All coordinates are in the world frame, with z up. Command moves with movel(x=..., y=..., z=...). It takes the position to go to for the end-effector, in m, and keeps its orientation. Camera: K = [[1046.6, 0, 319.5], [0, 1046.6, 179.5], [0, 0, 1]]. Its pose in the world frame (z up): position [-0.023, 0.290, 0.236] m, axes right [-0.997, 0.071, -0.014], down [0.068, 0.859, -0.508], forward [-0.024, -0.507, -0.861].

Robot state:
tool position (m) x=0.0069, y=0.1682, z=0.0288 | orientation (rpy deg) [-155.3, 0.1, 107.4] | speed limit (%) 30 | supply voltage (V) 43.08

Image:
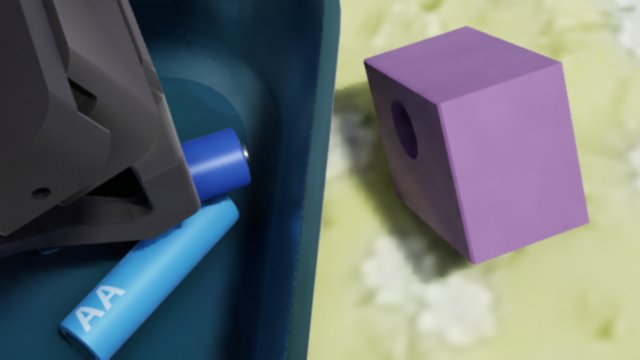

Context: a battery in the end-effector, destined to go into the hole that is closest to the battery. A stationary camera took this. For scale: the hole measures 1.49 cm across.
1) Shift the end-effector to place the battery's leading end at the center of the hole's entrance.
movel(x=-0.0296, y=0.1648, z=0.0296)
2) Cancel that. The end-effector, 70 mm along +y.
movel(x=0.0069, y=0.2382, z=0.0288)
